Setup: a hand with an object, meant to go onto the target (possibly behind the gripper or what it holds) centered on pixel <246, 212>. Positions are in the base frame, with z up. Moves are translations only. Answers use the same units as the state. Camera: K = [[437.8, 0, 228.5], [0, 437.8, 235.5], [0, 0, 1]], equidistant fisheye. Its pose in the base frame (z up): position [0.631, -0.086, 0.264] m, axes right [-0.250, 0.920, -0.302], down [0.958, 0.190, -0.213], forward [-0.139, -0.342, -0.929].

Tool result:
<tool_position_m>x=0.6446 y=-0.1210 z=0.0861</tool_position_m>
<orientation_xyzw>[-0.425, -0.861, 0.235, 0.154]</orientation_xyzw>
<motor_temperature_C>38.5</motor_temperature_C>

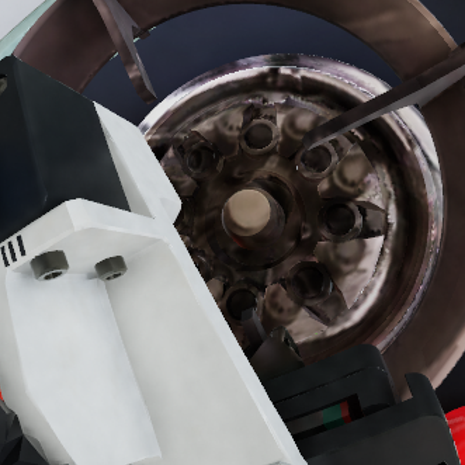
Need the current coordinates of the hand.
x=0.6446 y=-0.1210 z=0.0861
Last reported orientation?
[-0.425, -0.861, 0.235, 0.154]
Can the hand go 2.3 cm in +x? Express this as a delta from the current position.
x=0.0230 y=0.0000 z=0.0000
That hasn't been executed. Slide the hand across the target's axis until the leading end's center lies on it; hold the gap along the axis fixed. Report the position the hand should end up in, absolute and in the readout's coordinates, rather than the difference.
x=0.6406 y=-0.1196 z=0.0861
